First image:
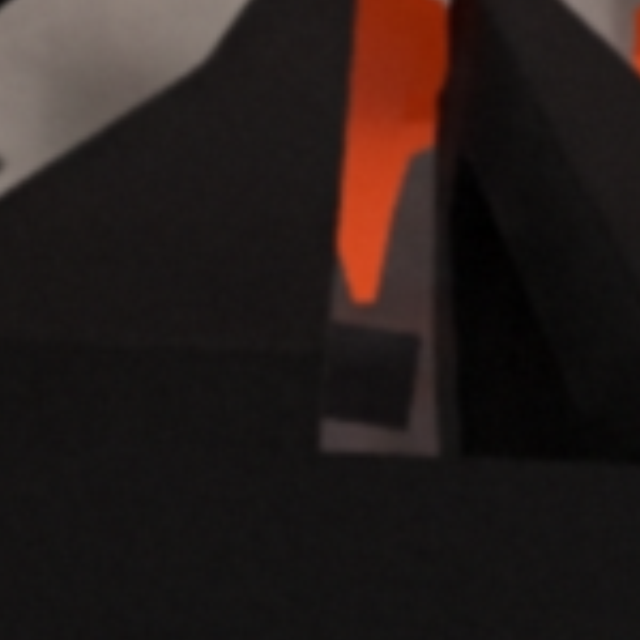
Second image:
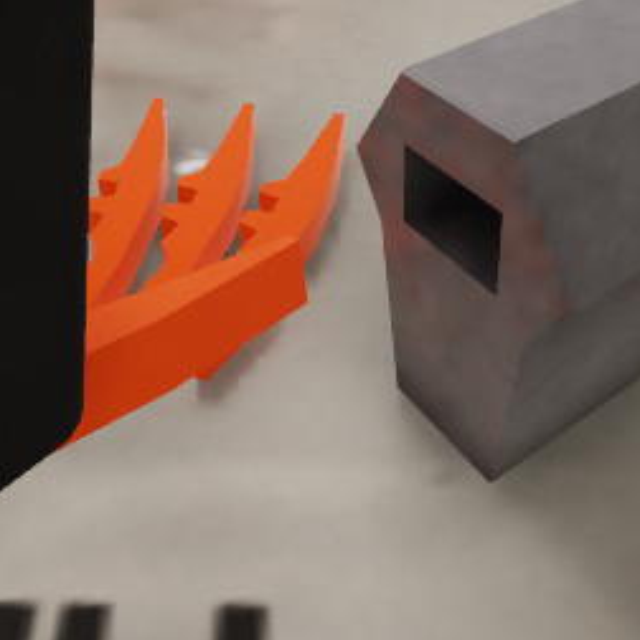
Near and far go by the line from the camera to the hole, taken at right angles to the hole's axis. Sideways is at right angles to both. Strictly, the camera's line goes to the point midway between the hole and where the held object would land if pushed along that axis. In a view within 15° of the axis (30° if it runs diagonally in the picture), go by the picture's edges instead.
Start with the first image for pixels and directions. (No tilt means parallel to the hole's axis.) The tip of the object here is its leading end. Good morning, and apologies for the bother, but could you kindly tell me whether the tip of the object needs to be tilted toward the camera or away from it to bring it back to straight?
Toward
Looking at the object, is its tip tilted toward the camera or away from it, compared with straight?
away
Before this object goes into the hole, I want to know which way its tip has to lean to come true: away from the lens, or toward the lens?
Toward the lens
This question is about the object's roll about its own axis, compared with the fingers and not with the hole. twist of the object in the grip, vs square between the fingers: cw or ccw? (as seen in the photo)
ccw
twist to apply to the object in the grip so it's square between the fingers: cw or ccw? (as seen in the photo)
cw
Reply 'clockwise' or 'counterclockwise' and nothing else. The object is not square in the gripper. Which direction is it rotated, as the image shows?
counterclockwise
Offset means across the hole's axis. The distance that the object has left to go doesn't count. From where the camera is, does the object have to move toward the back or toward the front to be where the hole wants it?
back
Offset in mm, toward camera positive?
2.0 mm
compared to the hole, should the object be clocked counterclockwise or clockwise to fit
clockwise
